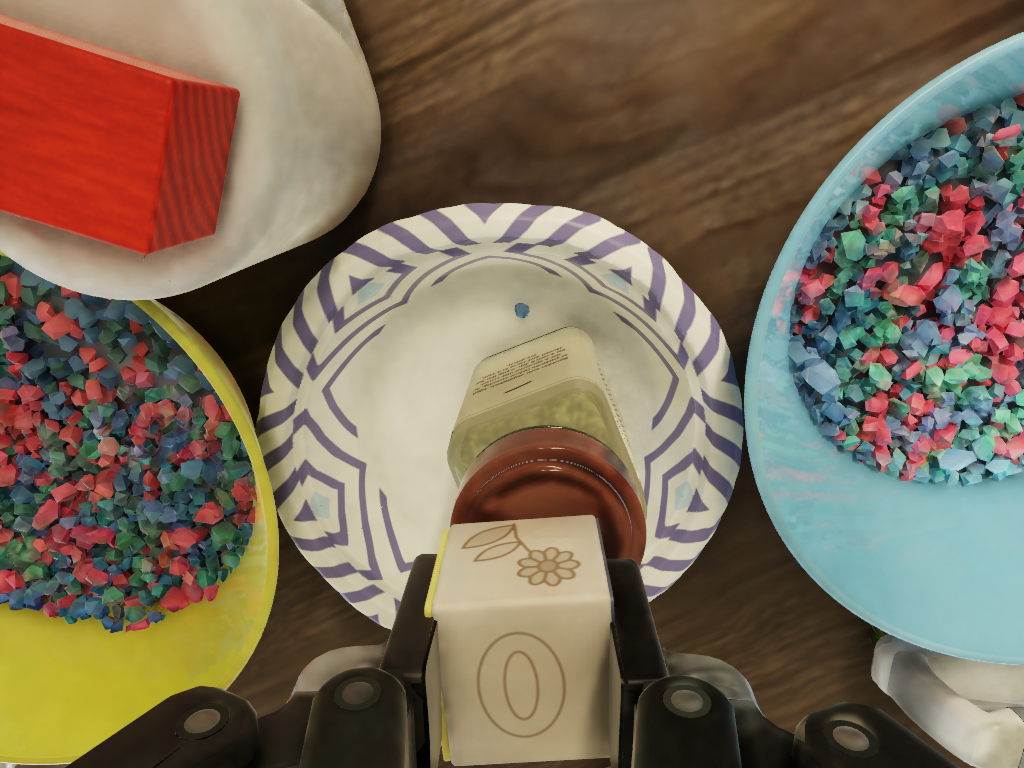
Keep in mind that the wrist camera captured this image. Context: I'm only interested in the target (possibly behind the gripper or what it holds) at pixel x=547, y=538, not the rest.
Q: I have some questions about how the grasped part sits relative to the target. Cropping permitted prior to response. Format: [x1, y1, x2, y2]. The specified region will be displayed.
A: [350, 358, 760, 768]
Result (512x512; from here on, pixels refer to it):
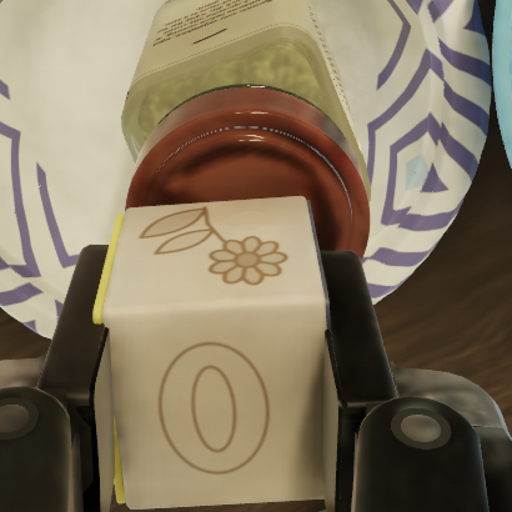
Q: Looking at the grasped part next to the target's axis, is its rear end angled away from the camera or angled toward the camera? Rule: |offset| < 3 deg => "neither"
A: neither
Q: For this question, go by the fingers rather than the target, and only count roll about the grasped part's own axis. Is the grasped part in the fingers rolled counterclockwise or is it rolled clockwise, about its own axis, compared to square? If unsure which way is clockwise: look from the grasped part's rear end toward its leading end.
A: counterclockwise
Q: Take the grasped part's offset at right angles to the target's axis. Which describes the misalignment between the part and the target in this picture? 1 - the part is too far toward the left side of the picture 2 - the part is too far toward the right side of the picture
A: 1
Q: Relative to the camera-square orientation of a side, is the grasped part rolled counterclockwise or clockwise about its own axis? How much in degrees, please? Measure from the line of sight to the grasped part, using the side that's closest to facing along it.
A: counterclockwise, 5 deg
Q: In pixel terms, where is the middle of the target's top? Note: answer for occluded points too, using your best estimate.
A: [246, 225]
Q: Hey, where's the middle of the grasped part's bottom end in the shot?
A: [220, 287]
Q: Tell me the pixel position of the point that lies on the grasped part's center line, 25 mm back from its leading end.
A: [219, 385]
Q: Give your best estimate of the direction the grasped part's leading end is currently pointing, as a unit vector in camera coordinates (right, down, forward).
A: [0.02, -0.26, 0.97]
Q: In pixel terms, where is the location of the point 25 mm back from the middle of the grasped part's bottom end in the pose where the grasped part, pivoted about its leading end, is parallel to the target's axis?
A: [217, 390]
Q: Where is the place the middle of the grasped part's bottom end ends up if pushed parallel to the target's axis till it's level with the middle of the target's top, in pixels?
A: [222, 223]
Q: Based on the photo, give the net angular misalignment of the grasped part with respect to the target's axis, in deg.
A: 2 deg
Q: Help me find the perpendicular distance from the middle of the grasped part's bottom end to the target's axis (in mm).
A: 4.3 mm
